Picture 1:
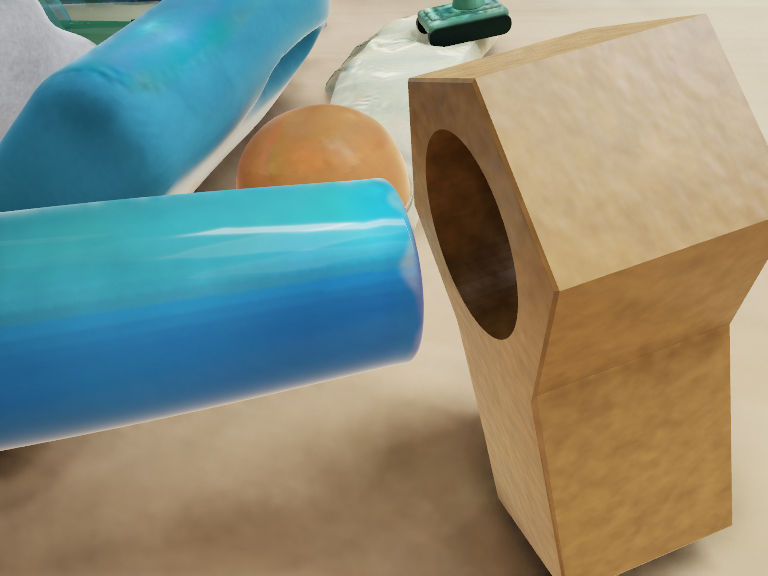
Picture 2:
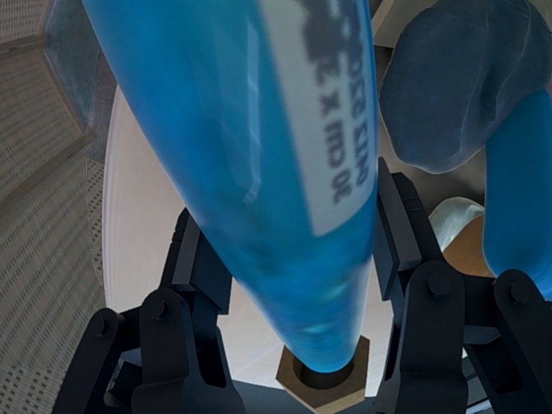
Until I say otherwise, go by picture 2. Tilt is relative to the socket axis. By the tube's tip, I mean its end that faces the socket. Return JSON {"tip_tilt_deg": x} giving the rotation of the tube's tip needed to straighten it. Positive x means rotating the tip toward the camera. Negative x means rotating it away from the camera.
{"tip_tilt_deg": 10}
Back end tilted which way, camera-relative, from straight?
Toward the camera.
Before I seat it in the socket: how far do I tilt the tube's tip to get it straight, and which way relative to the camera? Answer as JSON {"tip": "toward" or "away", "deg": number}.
{"tip": "toward", "deg": 10}
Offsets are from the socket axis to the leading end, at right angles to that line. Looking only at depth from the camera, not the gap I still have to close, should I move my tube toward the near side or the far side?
Toward the near side.
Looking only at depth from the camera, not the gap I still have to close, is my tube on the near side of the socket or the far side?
It's on the far side.
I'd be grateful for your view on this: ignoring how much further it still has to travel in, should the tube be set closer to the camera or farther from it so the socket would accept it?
closer
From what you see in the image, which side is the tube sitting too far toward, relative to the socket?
The right
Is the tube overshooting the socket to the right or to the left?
right
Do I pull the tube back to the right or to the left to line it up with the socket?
left
